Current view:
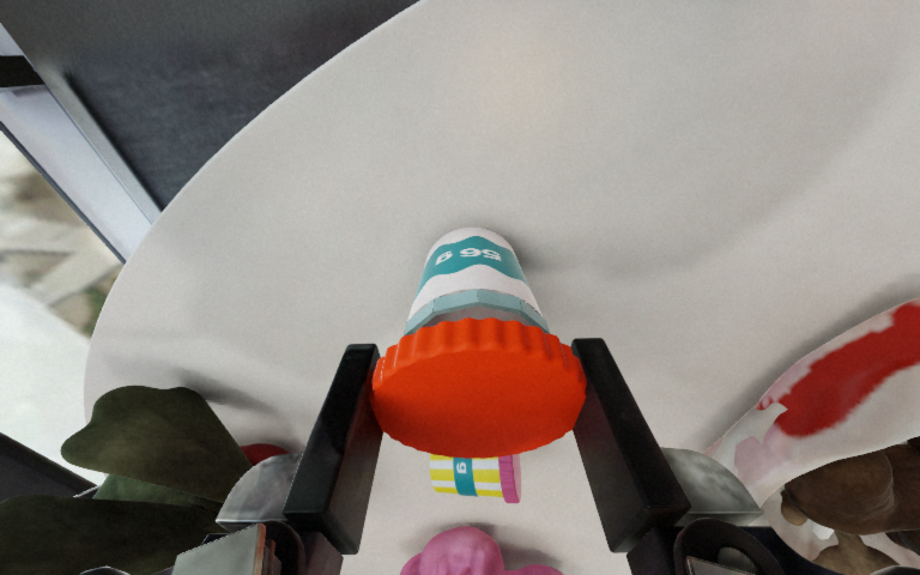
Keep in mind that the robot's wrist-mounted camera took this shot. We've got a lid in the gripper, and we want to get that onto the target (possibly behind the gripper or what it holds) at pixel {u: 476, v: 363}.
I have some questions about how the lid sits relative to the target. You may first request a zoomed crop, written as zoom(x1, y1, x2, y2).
zoom(360, 190, 660, 490)
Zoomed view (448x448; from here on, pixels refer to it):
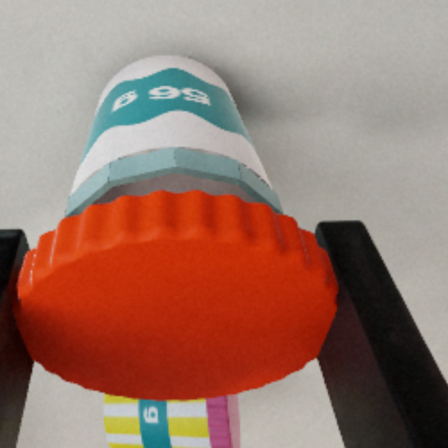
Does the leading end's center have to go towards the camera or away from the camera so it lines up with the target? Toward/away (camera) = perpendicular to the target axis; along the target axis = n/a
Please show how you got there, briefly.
Leading end at (173, 293), target at (173, 258)
Gap along the axis ≈ 12.1 mm
Pushed straight on, it lands at (170, 239)
Its miss has a component of 18.5 px towards the camera
Scale that way ≈ 3.5 px/mm
Offset = 18.5 / 3.5 = 5.3 mm
=> Away
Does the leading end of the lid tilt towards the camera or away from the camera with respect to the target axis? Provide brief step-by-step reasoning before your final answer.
If it were straight, the lid would be seen about 53° from end-on
It's seen about 58° from end-on
Its back end leans 58 - 53 = 5° away from the camera, so its leading end points towards the camera
=> Towards
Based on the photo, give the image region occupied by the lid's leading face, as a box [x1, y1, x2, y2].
[18, 186, 330, 362]
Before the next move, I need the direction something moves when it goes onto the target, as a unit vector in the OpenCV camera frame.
[0.00, -0.59, 0.81]
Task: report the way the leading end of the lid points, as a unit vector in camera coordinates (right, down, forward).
[0.00, -0.66, 0.76]
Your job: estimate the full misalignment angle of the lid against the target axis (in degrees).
5°
